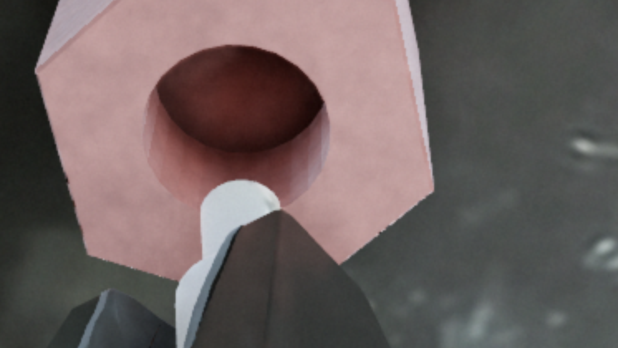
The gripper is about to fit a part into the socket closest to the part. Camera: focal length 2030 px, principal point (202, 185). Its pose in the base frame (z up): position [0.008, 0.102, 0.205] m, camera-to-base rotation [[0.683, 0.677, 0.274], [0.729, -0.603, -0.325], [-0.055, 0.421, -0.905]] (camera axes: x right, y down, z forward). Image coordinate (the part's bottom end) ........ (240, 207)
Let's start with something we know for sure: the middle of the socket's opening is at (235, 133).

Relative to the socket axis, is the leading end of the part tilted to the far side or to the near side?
near side

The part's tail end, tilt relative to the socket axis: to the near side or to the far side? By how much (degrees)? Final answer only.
far side, 15.8 deg

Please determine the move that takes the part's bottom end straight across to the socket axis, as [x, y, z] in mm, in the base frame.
[-3.1, 1.9, 0.0]

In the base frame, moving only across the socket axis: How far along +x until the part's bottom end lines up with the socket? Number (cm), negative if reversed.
-0.31

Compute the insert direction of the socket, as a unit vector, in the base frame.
[0.00, 0.00, -1.00]

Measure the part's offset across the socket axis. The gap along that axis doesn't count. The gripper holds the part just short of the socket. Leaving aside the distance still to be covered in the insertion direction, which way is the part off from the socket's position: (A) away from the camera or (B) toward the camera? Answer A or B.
A

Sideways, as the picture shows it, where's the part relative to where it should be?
Too far right

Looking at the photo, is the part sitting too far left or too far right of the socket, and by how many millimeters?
Too far right, 1.0 mm

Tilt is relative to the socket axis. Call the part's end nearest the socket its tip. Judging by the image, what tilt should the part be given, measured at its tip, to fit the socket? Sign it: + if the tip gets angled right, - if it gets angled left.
6.1°

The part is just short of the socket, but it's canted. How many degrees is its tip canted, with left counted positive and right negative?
+6.1°

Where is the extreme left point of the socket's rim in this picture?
(141, 124)

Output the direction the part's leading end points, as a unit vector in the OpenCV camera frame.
[-0.03, -0.66, 0.75]

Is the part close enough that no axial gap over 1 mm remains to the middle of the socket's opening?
no

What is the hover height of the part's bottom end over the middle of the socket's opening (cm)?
0.80 cm

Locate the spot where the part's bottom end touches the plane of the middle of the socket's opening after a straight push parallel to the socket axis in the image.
(243, 170)
